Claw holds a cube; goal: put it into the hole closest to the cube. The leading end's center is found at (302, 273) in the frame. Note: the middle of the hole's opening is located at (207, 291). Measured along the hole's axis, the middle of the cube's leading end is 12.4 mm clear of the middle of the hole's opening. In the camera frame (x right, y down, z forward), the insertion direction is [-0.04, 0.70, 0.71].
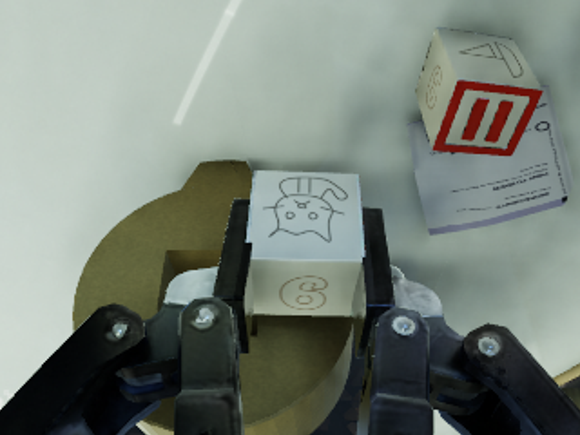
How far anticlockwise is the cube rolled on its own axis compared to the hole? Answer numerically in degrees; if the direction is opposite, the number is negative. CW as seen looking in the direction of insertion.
-2.0

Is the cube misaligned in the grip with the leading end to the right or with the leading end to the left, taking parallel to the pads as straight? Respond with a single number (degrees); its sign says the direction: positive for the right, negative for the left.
0.9

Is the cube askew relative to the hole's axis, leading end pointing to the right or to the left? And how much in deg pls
left, 3.3°

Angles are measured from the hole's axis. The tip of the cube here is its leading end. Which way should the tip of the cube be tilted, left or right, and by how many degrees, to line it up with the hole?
Right, 3.3 degrees
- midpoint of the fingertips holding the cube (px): (304, 229)
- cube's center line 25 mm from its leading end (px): (304, 223)
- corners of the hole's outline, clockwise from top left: (165, 250), (259, 248), (257, 336), (153, 335)
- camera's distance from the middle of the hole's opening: 17.6 cm
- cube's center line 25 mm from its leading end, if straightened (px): (299, 222)
